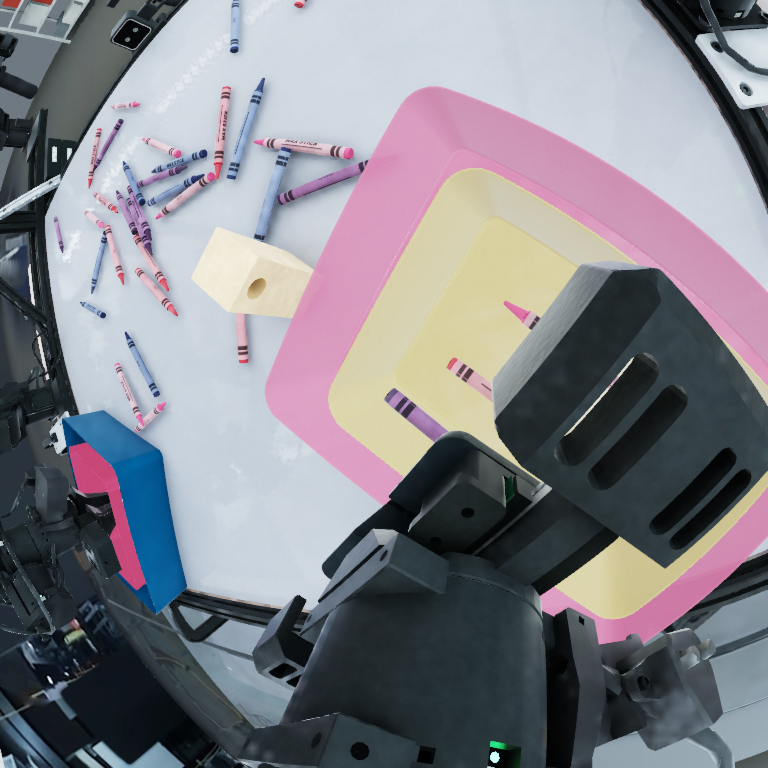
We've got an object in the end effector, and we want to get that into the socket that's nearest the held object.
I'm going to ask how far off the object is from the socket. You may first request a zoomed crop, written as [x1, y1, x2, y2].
[170, 210, 430, 470]
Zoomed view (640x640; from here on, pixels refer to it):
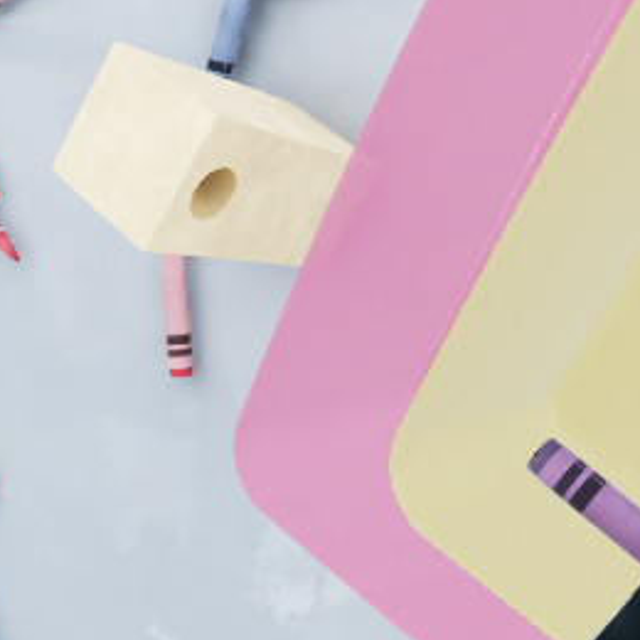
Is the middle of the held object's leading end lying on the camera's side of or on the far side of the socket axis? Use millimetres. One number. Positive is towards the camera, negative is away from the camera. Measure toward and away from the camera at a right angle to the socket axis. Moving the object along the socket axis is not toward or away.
-3
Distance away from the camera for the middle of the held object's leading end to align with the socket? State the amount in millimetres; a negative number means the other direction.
-3
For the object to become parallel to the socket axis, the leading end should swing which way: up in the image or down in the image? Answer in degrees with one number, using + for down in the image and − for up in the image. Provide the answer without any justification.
+1
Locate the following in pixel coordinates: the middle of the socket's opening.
(213, 193)
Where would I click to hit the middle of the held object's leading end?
(538, 452)
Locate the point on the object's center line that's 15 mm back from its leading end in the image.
(599, 502)
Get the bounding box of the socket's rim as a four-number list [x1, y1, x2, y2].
[189, 167, 236, 220]
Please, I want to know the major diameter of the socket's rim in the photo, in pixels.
61
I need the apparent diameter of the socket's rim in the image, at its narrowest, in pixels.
35
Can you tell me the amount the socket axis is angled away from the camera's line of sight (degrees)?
54
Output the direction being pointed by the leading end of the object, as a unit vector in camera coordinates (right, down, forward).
[-0.76, -0.63, 0.16]
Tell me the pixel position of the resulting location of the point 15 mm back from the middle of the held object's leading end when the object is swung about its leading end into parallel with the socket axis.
(599, 500)
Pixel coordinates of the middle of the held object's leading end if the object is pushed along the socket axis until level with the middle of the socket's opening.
(220, 199)
